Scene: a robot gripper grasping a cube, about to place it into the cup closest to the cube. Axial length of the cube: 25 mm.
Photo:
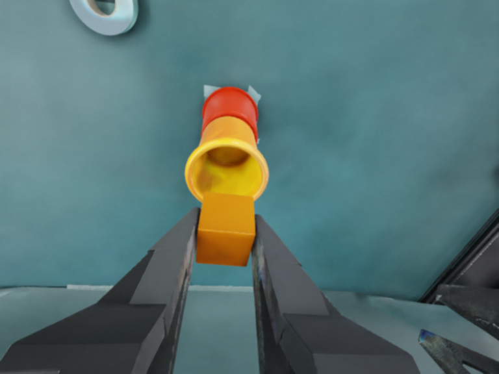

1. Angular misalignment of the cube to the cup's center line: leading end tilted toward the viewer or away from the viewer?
Toward
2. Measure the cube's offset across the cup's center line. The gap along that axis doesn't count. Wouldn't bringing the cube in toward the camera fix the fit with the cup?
No
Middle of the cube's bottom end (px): (226, 210)
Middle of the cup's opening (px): (226, 179)
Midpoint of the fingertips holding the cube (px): (225, 227)
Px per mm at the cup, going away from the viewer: 1.2
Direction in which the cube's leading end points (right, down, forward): [-0.02, -0.64, 0.77]
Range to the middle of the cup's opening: 18.3 cm
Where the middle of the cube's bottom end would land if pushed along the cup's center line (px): (228, 163)
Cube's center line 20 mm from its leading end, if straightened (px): (225, 239)
